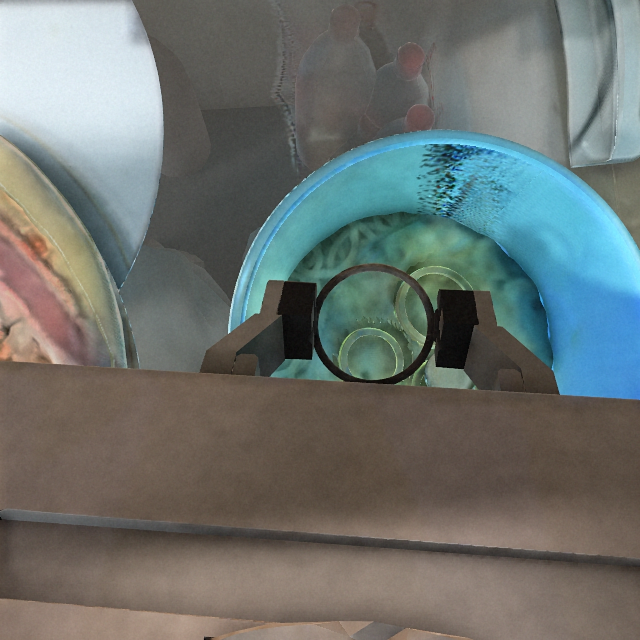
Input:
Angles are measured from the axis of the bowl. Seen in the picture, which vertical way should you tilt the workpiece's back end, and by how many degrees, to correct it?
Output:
Up, 9°
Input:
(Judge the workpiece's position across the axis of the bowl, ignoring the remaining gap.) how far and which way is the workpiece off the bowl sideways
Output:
34.1 mm left
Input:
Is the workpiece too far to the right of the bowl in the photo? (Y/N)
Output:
N
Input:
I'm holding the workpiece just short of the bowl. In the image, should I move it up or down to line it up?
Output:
down
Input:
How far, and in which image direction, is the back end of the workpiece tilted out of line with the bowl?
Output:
6° to the left
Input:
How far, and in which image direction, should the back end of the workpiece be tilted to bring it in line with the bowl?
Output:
6° to the right
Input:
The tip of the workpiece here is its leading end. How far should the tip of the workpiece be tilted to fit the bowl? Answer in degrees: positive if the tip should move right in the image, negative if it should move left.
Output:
-6°
